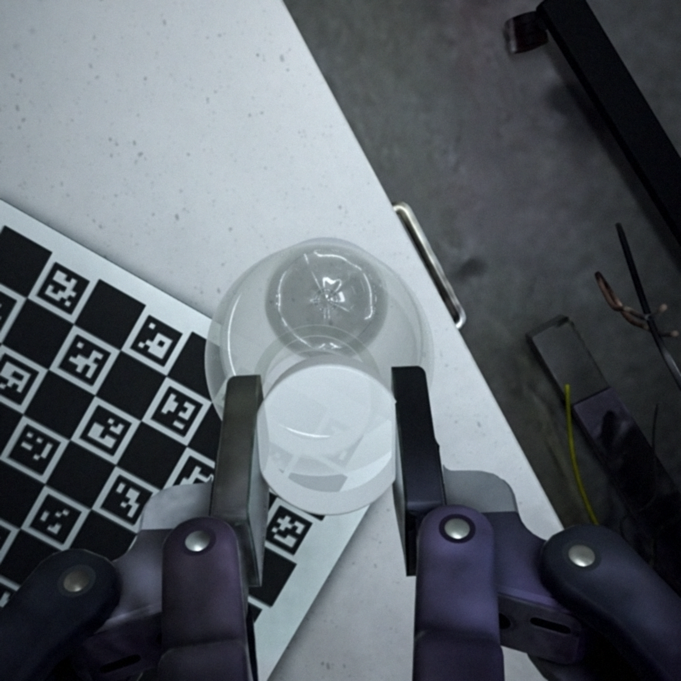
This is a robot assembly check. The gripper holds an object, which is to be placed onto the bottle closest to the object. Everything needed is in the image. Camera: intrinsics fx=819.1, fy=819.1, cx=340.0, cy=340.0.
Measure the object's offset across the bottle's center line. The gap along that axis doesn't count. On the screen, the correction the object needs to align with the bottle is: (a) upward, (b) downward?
(a) upward
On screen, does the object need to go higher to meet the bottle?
Yes
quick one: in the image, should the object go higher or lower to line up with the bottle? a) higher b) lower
a
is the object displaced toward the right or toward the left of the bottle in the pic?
toward the right
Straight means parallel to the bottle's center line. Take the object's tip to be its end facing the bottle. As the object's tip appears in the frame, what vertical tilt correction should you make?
Tip tilted up
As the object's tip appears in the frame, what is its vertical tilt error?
Tip tilted down
